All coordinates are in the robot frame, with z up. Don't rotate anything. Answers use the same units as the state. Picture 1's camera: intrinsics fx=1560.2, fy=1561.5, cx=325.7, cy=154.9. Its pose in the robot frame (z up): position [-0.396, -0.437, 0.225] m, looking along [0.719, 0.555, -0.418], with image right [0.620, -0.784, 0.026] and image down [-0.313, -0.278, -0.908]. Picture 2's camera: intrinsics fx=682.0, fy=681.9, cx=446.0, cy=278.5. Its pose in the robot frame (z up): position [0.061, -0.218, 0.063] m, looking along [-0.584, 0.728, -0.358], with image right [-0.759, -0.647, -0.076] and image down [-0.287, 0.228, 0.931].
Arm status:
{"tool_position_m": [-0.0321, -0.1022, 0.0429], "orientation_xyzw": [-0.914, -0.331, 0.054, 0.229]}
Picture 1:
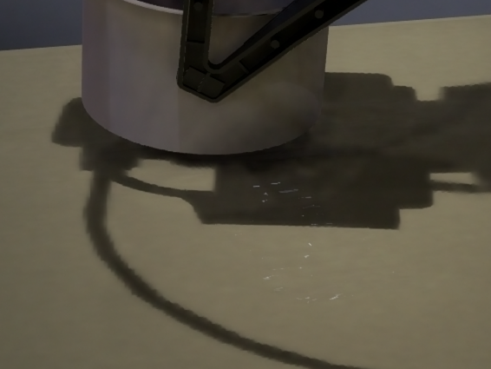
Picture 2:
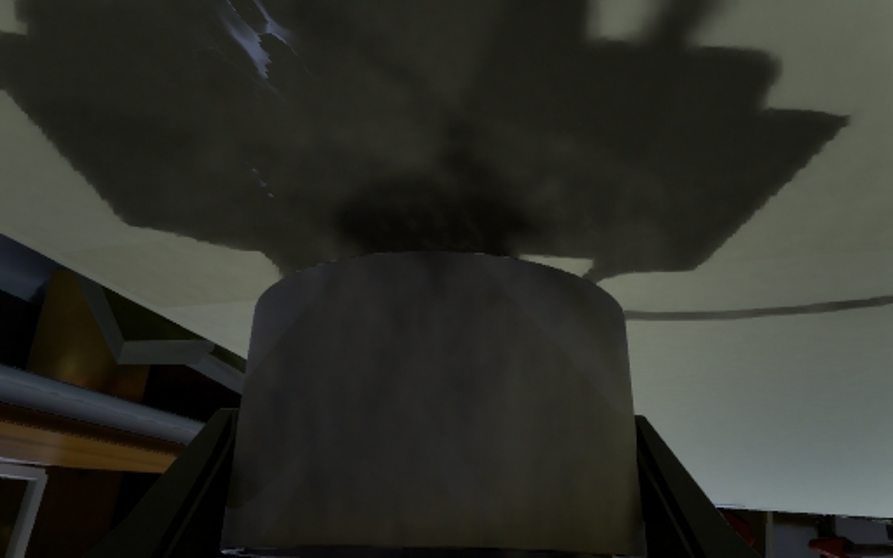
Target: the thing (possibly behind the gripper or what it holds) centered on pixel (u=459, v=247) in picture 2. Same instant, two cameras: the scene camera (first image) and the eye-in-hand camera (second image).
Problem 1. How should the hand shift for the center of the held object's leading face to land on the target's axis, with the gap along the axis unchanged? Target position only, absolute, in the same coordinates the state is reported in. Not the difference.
[-0.0306, -0.1087, 0.0429]
